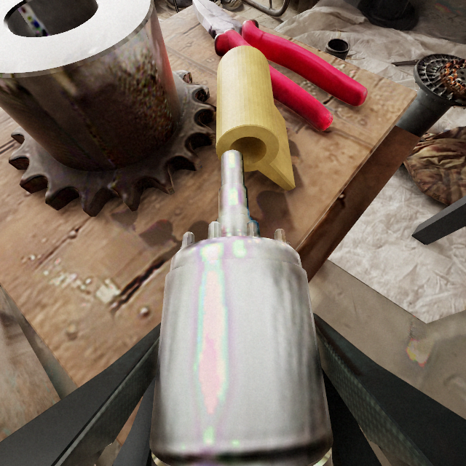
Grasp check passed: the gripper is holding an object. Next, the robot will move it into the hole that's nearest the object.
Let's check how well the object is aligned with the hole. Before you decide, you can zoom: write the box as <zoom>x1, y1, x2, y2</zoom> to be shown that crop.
<zoom>130, 90, 330, 290</zoom>
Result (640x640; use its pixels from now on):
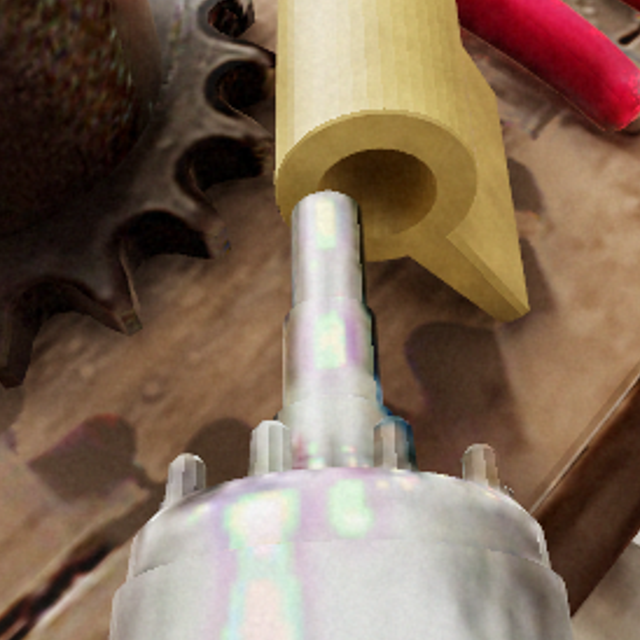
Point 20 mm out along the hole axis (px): (382, 298)
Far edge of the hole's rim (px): (376, 237)
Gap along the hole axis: 3.3 mm
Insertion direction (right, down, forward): [-0.02, -0.91, 0.41]
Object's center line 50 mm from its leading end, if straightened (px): (334, 509)
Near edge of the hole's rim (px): (376, 148)
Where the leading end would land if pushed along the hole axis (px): (326, 197)
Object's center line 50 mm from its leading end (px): (336, 508)
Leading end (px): (327, 213)
